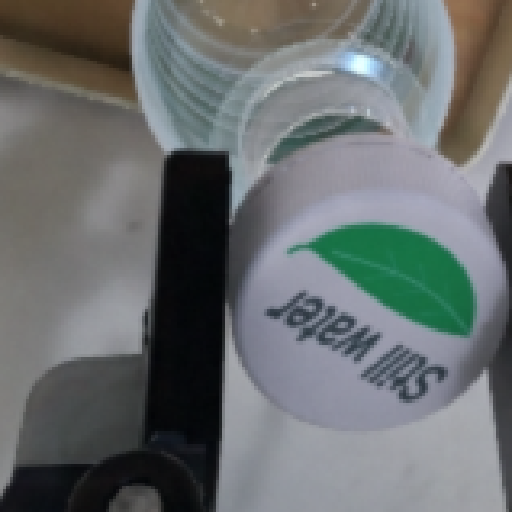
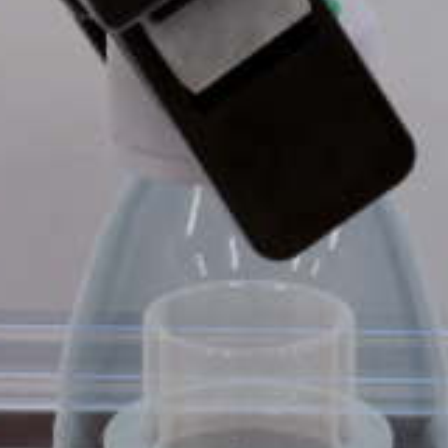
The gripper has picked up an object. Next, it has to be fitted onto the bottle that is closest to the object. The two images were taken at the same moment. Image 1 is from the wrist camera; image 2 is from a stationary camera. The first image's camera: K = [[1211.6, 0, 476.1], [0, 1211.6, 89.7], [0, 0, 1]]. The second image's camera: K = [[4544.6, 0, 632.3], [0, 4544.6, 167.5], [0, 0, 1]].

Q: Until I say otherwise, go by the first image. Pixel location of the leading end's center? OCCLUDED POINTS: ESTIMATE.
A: (359, 253)
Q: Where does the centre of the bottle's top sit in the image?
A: (339, 188)
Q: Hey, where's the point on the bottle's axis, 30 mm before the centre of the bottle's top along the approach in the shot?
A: (369, 283)
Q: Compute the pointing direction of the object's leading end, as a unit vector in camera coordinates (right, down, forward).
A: [-0.20, -0.35, 0.91]
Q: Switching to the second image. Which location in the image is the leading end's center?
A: (249, 141)
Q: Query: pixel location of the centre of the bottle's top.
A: (248, 314)
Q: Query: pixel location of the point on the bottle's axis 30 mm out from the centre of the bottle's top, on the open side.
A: (249, 76)
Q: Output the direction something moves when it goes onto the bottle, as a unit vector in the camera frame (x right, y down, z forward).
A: [-0.03, 0.95, 0.32]
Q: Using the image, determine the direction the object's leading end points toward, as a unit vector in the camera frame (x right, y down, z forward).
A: [0.03, 0.94, 0.33]
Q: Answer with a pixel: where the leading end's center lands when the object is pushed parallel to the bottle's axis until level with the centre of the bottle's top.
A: (248, 314)
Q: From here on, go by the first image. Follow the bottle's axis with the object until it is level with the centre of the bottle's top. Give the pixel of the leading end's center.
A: (338, 188)
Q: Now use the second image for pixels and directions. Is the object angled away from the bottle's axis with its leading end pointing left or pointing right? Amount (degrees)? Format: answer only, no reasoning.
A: right, 4°
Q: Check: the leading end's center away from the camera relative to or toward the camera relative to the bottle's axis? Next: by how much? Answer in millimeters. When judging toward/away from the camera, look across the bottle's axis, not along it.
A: away, 0.1 mm
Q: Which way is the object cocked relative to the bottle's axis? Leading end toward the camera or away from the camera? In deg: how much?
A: 0°
